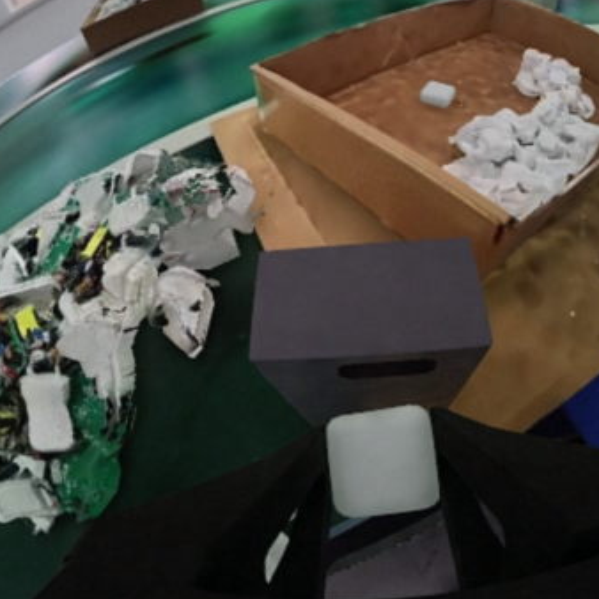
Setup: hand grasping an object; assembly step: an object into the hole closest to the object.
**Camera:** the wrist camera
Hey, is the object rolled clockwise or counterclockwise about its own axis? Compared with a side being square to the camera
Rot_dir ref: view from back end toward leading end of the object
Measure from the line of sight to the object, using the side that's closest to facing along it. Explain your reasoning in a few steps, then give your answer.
Across its leading end, its midline runs from x=331, y=418 to x=421, y=403
Square to the camera, that would run from x=330, y=417 to x=421, y=405
So it's rolled about 8° counterclockwise
Answer: Counterclockwise
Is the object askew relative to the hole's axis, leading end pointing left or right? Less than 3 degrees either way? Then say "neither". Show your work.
Leading end at x=376, y=411
30 mm back along its center line: x=389, y=512
If it were straight, that would be at x=382, y=514
The difference has a component of 7.8 px right
At about 3.65 px/mm, that's 7.8 / 3.65 = 2.1 mm
Its back end leans asin(2.1 / 30) = 4° that way, so its leading end points left
Answer: Left
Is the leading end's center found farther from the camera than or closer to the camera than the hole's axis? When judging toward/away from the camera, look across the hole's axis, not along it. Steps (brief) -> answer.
Leading end at x=376, y=411, hole at x=387, y=369
Gap along the axis ≈ 13.7 mm
Pushed straight in, it lands at x=373, y=367
Its miss has a component of 3.0 px closer to the camera
Scale that way ≈ 1.02 px/mm
Offset = 3.0 / 1.02 = 2.9 mm
Answer: Closer
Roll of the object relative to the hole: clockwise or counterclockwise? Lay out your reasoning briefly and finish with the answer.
Across its leading end, its midline runs from x=331, y=418 to x=421, y=403
Matched to the hole, that would run from x=330, y=417 to x=421, y=405
So it's rolled about 8° counterclockwise
Answer: Counterclockwise
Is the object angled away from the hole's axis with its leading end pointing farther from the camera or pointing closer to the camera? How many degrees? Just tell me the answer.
3 degrees closer
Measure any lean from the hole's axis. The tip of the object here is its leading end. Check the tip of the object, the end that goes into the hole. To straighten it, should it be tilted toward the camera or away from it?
Away from it
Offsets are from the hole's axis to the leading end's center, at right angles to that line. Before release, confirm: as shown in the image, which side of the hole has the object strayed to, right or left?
Left
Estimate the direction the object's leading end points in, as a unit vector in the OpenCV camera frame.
[-0.12, -0.86, 0.49]
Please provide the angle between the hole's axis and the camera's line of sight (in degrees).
72
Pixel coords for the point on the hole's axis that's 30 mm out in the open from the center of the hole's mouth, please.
x=394, y=466
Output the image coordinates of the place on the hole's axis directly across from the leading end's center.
x=390, y=412
